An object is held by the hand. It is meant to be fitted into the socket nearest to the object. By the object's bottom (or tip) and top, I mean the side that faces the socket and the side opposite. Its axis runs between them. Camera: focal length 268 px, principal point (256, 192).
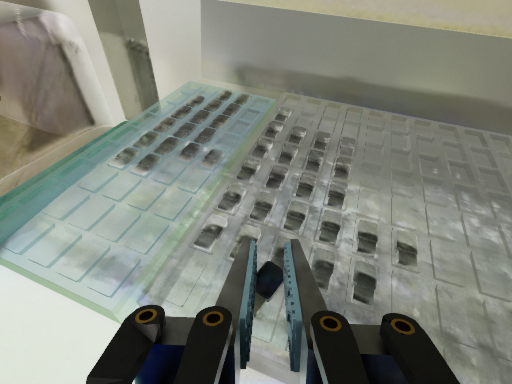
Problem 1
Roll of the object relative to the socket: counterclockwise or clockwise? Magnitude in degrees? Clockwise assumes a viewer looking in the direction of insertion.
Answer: Clockwise, 19°

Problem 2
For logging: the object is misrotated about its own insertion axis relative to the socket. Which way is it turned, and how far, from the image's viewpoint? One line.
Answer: clockwise 19 degrees

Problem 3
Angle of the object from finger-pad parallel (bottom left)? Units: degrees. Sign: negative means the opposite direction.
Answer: -1

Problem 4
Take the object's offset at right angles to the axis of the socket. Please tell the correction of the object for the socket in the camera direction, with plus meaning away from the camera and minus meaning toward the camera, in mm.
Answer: -3.6 mm

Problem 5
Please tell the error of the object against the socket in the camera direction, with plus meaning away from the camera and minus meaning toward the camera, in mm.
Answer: +3.6 mm

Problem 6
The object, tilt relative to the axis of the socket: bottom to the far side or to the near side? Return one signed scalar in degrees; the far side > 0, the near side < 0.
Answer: 7

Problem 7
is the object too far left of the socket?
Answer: yes

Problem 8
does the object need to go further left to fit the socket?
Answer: no

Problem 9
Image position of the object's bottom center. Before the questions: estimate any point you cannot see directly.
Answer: (262, 290)

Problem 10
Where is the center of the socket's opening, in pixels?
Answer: (264, 307)

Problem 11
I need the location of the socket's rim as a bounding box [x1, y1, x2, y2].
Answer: [237, 276, 287, 344]

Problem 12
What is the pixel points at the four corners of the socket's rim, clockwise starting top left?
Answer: (258, 276), (287, 287), (270, 344), (237, 330)

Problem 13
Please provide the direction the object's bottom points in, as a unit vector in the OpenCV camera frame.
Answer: [0.04, 0.64, 0.77]

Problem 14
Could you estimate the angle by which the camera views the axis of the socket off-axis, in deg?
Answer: 23°

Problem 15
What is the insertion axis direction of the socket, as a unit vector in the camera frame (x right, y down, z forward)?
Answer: [-0.04, 0.72, 0.70]

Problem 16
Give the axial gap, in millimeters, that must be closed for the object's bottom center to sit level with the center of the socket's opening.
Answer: 14.1 mm

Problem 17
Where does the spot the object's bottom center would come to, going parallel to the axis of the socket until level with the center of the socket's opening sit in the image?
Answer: (261, 300)
